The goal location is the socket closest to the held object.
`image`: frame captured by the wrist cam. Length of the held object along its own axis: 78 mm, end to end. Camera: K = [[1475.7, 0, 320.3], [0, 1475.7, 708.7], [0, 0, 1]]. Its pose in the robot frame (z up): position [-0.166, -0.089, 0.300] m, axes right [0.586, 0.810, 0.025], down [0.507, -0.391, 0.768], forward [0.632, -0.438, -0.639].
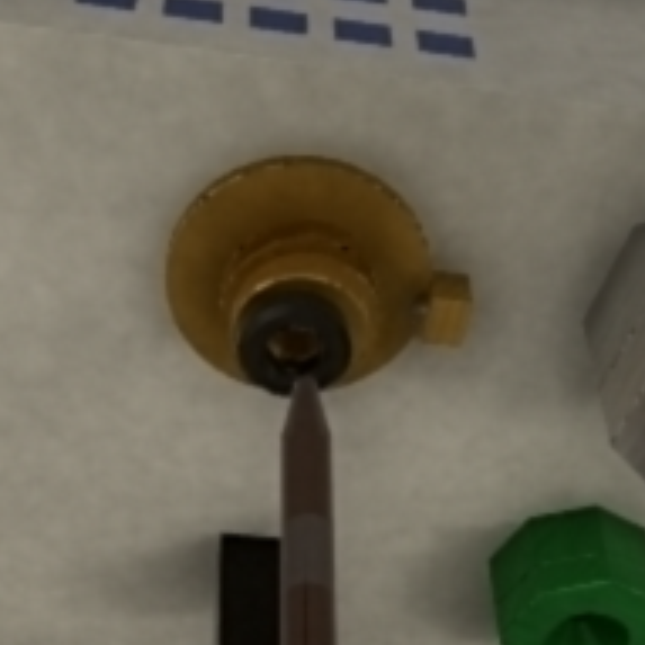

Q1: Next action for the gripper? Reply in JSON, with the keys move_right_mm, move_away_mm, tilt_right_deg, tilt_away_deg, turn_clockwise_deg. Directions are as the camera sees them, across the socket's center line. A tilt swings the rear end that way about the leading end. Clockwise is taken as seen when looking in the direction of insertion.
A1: {"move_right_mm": -1.5, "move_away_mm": -0.3, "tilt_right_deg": 1, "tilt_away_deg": -9, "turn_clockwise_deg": 0}

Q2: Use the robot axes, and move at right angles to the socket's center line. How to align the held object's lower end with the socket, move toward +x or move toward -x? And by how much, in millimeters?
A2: -x, 1.1 mm

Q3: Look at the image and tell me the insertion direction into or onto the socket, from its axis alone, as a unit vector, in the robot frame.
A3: [0.00, 0.00, -1.00]
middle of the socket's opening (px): (295, 356)
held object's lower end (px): (305, 384)
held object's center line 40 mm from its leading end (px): (308, 596)
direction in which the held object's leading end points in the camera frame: [-0.01, -0.86, 0.52]
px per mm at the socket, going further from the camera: 5.3
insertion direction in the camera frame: [-0.03, -0.77, 0.64]
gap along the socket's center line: 6.5 mm
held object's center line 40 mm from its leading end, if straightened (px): (311, 568)
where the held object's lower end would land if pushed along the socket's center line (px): (304, 358)
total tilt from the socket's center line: 9°
